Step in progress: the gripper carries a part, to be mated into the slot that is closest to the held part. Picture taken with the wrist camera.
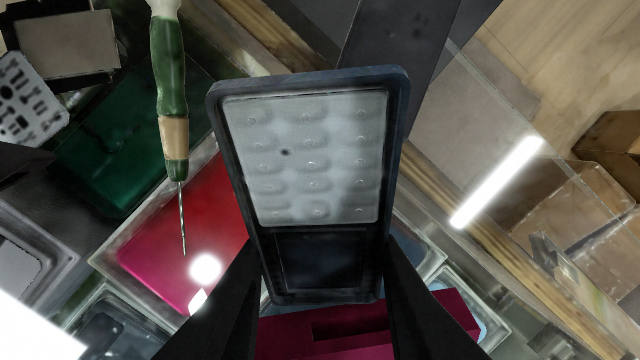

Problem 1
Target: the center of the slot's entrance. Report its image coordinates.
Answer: [368, 322]
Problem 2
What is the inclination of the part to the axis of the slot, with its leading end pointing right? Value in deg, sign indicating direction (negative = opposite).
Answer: -1
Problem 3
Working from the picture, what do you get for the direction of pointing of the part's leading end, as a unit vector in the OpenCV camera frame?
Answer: [0.06, 0.73, 0.68]
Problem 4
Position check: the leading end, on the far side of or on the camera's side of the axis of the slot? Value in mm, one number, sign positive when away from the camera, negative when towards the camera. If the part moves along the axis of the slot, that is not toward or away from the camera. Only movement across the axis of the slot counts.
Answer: 5.5
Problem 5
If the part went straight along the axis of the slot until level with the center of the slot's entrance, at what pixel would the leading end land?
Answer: [326, 313]
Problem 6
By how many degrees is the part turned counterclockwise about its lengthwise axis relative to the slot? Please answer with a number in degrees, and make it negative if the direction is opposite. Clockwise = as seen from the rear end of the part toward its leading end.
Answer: -8
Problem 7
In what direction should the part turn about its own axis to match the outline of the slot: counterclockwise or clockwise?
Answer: Counterclockwise
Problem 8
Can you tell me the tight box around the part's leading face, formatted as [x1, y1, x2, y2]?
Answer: [274, 293, 375, 306]
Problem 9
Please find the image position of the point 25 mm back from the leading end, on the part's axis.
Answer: [321, 272]
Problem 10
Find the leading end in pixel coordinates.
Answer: [324, 300]
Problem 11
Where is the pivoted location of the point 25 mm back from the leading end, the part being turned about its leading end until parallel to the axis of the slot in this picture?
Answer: [320, 263]
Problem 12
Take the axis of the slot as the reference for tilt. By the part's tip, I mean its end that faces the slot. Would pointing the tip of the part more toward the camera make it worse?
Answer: No
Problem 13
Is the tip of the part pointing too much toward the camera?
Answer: No
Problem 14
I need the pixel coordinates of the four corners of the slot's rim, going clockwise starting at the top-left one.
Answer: [310, 321], [421, 304], [429, 323], [312, 342]
